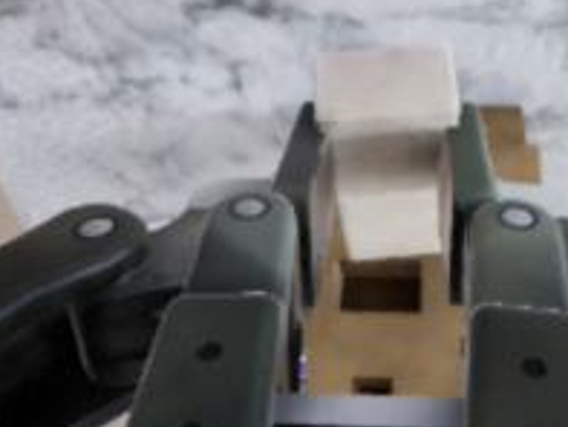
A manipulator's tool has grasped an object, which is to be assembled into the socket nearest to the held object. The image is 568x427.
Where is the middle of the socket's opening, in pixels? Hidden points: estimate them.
(376, 285)
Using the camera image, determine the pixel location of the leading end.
(394, 231)
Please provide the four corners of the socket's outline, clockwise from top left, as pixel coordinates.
(335, 258), (421, 260), (420, 313), (330, 310)
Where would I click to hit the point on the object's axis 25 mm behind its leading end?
(391, 194)
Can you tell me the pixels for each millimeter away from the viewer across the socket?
3.4
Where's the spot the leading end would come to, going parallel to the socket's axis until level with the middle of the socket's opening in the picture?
(398, 256)
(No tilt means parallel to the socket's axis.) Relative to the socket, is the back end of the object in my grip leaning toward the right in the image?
Yes
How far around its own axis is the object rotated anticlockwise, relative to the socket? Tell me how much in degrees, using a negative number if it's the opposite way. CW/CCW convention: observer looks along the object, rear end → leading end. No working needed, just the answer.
8
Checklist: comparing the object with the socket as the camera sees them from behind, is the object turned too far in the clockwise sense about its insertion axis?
No
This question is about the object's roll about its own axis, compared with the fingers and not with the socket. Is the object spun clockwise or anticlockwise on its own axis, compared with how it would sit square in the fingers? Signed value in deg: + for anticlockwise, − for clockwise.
7
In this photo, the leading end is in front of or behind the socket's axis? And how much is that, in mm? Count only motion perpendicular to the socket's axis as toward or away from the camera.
7.2 mm behind
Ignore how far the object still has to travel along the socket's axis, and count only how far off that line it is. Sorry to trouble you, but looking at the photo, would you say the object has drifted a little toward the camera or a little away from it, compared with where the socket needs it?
away
